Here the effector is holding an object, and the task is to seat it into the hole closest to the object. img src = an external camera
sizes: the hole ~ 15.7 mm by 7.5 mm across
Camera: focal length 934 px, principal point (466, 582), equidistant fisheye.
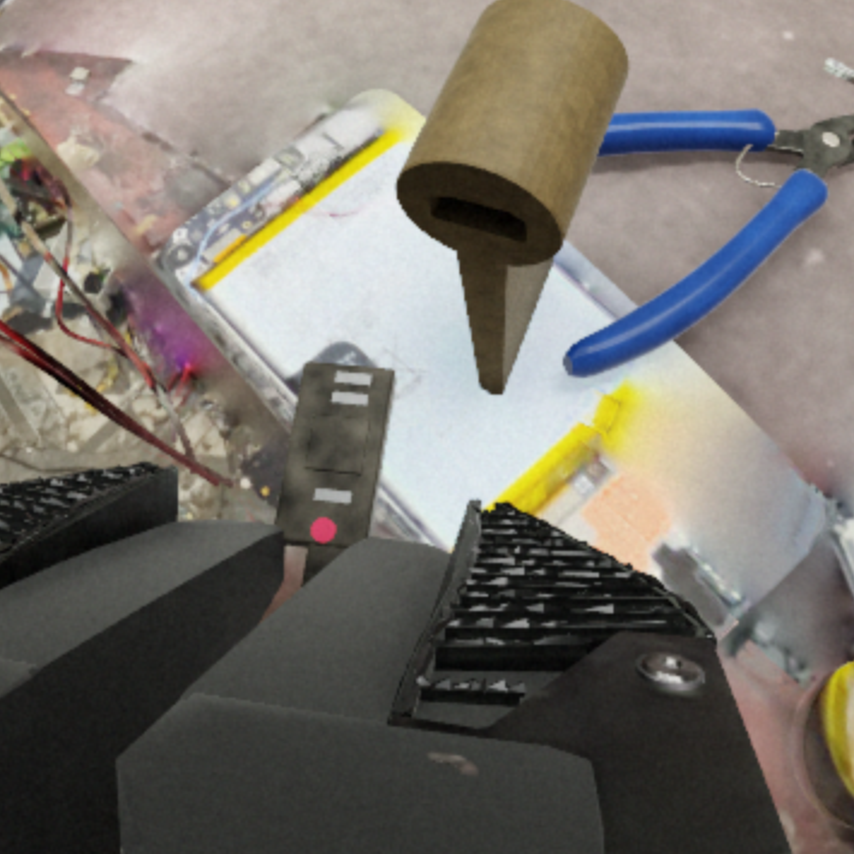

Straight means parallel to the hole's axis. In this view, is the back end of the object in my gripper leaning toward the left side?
No

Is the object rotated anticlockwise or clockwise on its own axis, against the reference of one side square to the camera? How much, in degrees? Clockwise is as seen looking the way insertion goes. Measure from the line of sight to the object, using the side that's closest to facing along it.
12.2° anticlockwise

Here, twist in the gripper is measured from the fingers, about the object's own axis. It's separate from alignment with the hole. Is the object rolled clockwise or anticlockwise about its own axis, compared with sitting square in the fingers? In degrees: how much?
0.0°

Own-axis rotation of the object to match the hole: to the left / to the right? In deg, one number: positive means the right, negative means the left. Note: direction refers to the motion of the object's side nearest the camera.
-1.6
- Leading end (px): (351, 368)
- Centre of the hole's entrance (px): (477, 216)
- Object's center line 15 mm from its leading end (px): (333, 469)
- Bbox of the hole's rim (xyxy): [429, 196, 526, 241]
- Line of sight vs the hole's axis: 59.7°
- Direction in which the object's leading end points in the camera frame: [0.13, -0.98, 0.16]
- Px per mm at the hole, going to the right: 6.5
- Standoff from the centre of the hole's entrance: 31 mm
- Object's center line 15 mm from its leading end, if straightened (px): (310, 464)
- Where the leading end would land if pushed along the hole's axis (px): (429, 195)
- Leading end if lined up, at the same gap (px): (403, 391)
